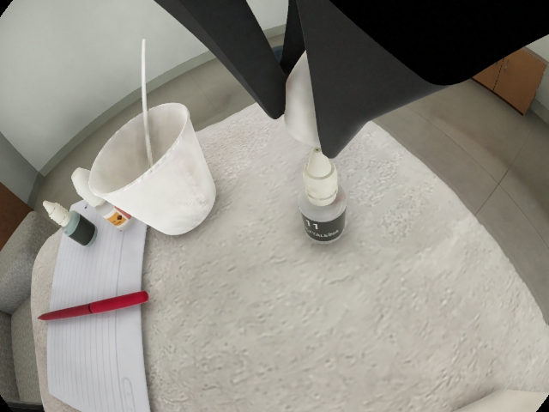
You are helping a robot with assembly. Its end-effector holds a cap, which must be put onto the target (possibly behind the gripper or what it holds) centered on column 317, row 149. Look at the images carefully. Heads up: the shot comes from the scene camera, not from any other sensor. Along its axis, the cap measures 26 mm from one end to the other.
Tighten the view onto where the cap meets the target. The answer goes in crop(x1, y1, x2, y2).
crop(270, 70, 370, 170)
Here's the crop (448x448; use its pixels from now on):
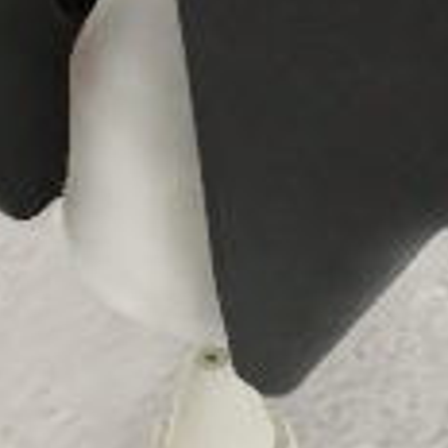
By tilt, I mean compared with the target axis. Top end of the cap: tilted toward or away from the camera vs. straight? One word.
toward
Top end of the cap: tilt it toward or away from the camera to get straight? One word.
away
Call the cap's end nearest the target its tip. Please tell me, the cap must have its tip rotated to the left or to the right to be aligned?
To the right.
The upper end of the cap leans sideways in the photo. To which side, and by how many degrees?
Right, 10.1°
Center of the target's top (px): [212, 357]
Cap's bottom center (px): [203, 232]
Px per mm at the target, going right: 12.9
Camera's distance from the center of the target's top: 8.1 cm
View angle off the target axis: 45.9°
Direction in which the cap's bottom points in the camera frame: [0.03, 0.36, 0.93]
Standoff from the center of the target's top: 12 mm
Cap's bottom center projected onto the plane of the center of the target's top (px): [214, 360]
